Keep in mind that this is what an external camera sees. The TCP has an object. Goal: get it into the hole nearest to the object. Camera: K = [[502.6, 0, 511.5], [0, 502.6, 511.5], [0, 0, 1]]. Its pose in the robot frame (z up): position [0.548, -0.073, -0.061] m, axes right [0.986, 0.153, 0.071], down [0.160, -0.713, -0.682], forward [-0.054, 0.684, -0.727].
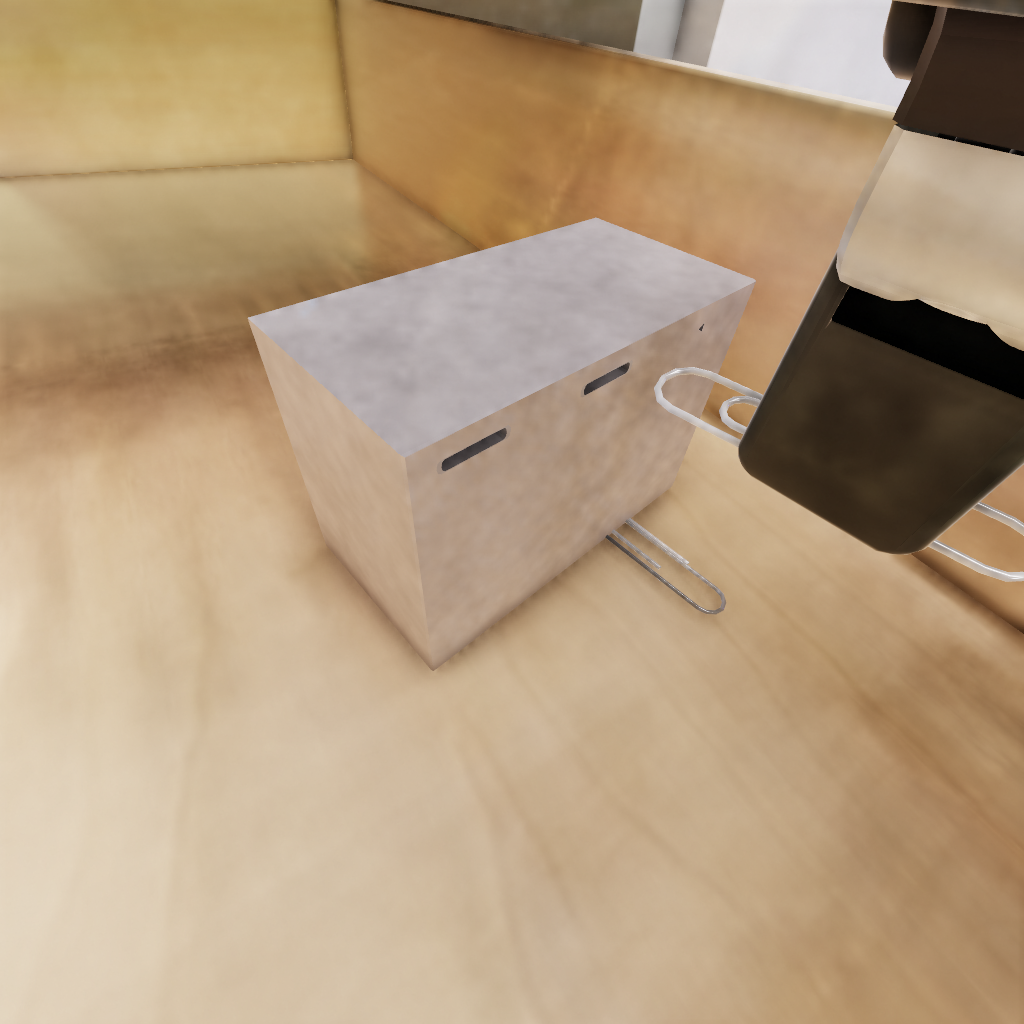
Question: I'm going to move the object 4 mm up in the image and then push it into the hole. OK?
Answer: Not yet. That move goes the wrong way. Swing the object's rear end 2 degrees down in the image, pivoting on its leading end. Twist it 12 degrees clockwise, as seen from its rear end. Shift the object 4 mm down in the image. Then slide it straight in.

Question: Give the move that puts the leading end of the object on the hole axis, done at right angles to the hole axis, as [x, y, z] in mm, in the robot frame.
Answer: [-1.2, -1.5, -3.6]

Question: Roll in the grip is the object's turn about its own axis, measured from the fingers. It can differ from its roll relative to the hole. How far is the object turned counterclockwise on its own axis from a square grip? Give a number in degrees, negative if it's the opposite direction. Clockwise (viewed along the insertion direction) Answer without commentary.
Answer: 8

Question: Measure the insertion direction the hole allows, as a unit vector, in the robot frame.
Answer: [-0.78, 0.62, 0.00]
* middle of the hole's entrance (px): (607, 378)
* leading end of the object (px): (660, 376)
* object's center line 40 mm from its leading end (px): (953, 518)
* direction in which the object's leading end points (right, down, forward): [-0.69, -0.54, 0.49]
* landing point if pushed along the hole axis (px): (619, 354)
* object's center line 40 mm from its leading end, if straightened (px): (942, 529)
